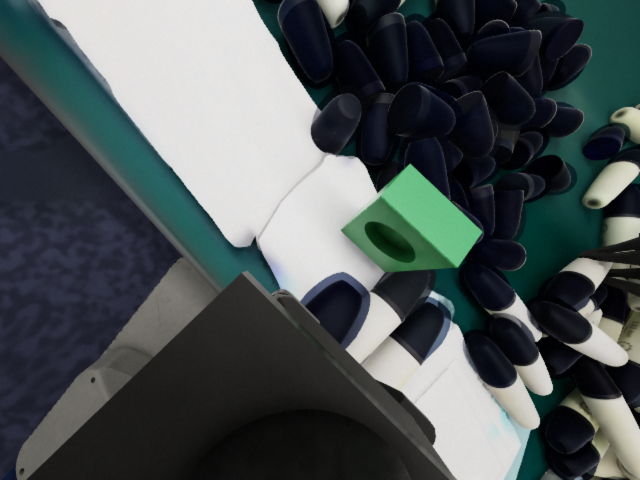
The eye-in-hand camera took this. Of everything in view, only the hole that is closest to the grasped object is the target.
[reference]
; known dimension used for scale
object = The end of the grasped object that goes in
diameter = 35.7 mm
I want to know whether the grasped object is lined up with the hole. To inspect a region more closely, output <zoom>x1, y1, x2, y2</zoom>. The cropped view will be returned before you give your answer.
<zoom>300, 150, 490, 340</zoom>
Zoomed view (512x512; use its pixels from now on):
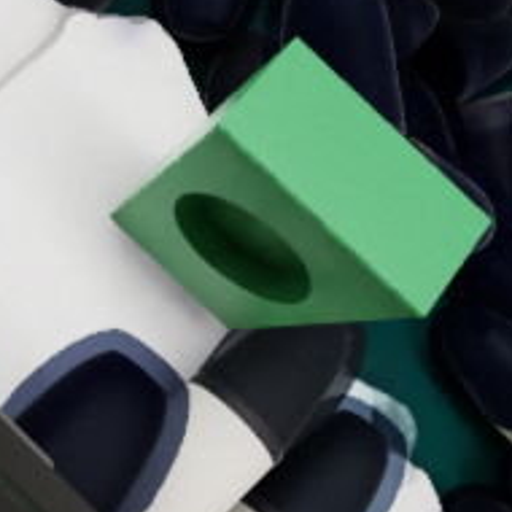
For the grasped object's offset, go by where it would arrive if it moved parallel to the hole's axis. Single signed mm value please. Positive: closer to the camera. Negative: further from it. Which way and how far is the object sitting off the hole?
-7.3
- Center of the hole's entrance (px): [237, 250]
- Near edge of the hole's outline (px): [261, 220]
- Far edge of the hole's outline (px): [219, 272]
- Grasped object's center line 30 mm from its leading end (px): [75, 451]
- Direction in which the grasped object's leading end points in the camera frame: [0.67, -0.70, 0.26]
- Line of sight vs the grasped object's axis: 77°
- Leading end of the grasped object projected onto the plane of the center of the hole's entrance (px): [233, 260]
